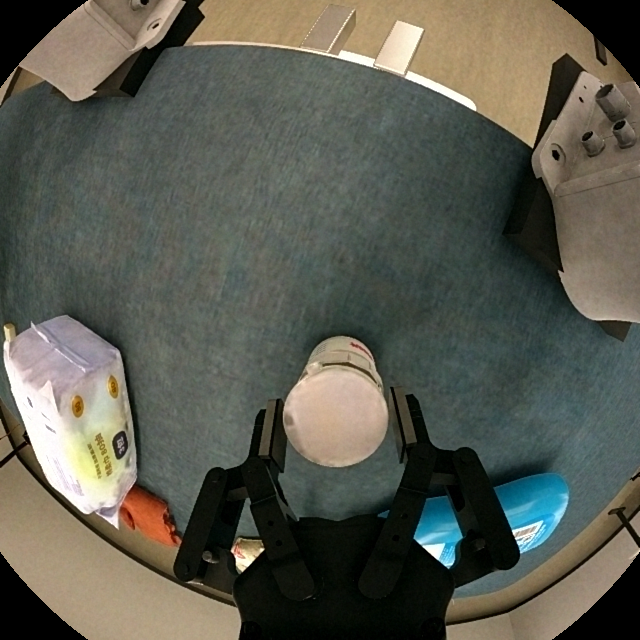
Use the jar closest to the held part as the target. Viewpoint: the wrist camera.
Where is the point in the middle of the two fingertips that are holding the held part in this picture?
(336, 405)
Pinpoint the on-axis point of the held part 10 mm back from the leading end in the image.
(335, 419)
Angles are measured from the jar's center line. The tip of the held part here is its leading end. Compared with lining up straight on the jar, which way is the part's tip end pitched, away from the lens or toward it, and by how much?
Away from the lens, 18°
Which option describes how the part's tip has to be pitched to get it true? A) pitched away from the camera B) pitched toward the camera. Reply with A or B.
B
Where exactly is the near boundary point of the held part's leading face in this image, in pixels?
(340, 365)
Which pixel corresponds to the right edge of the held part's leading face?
(385, 415)
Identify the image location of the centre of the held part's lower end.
(336, 413)
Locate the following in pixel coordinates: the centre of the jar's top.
(338, 400)
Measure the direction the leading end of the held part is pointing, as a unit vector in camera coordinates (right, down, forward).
[0.11, 0.04, 0.99]
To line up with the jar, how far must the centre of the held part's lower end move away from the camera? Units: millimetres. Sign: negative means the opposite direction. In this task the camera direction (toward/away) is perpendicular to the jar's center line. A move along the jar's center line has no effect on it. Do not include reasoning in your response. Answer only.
-2.5
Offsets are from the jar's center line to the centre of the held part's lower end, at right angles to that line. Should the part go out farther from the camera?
No
